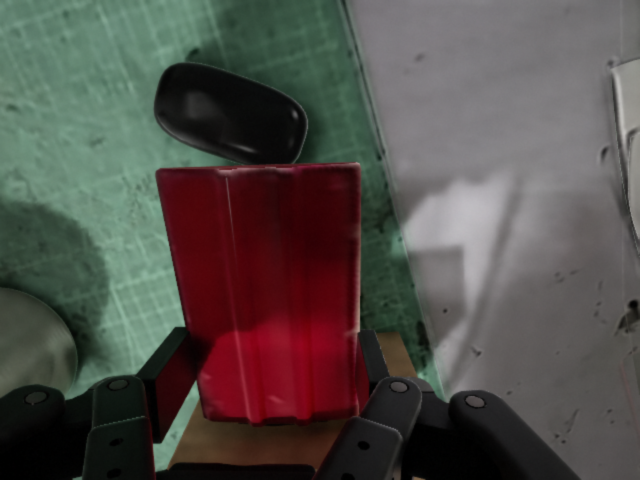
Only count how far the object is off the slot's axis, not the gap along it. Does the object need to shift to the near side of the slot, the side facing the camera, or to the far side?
far
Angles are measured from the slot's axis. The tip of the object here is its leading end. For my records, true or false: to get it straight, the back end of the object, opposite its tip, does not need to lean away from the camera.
False
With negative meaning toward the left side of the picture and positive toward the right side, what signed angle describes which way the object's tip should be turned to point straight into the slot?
+2°
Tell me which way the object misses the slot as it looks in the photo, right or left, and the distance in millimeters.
Left, 8 millimeters
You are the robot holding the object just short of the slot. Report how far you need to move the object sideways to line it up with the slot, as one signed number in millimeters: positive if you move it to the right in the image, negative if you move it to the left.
+8 mm
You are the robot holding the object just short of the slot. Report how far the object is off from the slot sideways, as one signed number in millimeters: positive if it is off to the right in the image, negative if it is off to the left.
-8 mm
